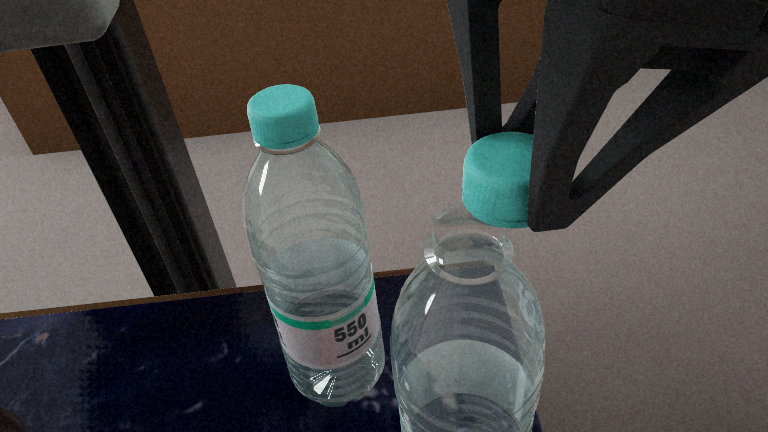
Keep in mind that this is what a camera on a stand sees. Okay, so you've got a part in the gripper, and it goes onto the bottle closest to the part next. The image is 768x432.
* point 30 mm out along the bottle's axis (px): (469, 183)
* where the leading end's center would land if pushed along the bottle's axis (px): (505, 248)
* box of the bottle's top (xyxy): [424, 219, 513, 281]
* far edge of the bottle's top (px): (470, 219)
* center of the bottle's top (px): (468, 249)
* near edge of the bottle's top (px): (465, 282)
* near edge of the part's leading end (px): (509, 229)
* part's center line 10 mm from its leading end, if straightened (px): (511, 172)
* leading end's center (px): (509, 196)
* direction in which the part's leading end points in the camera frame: [0.07, 0.74, 0.67]
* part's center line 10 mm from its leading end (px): (511, 172)
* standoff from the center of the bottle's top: 24 mm
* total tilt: 1 degree
